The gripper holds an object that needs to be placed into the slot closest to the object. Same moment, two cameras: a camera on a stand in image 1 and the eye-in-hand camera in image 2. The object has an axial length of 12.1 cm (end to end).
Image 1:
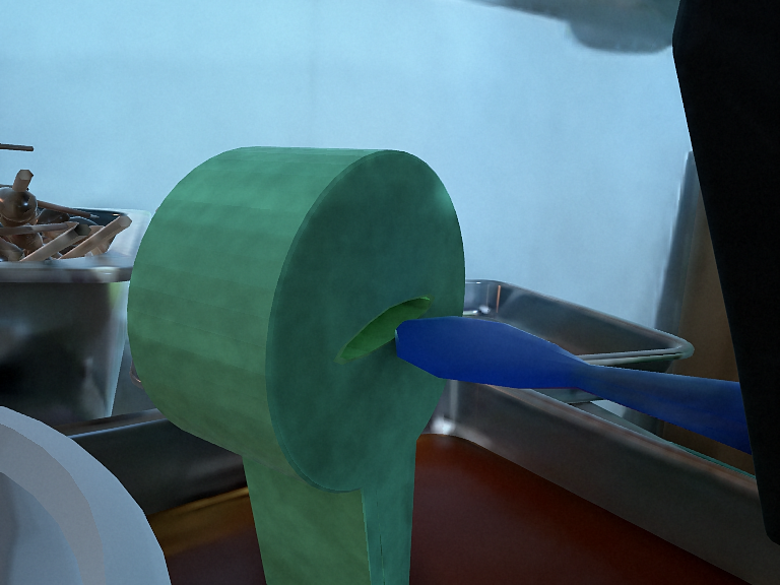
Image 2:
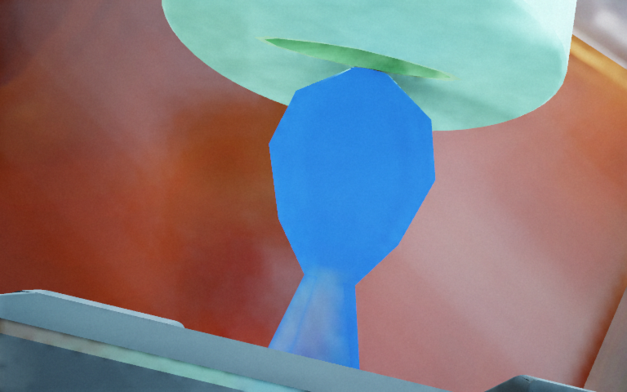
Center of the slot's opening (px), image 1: (390, 324)

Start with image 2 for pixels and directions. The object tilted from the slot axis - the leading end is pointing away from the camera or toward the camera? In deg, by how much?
2.2° toward

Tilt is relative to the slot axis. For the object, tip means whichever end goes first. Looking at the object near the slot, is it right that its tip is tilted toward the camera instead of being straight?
Yes
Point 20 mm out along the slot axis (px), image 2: (337, 150)
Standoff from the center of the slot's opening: 1.7 mm
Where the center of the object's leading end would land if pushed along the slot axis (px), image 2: (372, 64)
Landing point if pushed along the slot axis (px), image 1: (397, 326)
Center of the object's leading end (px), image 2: (370, 72)
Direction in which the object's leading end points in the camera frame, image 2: [0.21, -0.96, 0.19]

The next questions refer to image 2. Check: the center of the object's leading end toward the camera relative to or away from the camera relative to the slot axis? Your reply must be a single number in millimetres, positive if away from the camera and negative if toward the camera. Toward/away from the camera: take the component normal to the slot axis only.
1.7

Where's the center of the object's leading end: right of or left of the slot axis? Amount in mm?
3.2 mm right
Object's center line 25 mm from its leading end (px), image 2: (345, 189)
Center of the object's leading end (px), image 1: (403, 327)

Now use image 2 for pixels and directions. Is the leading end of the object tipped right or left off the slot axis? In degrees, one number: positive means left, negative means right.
-0.4
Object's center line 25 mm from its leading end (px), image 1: (500, 353)
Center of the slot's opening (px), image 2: (357, 58)
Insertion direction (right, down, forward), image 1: [-0.83, -0.15, 0.53]

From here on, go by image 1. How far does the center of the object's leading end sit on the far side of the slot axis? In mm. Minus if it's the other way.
3.6
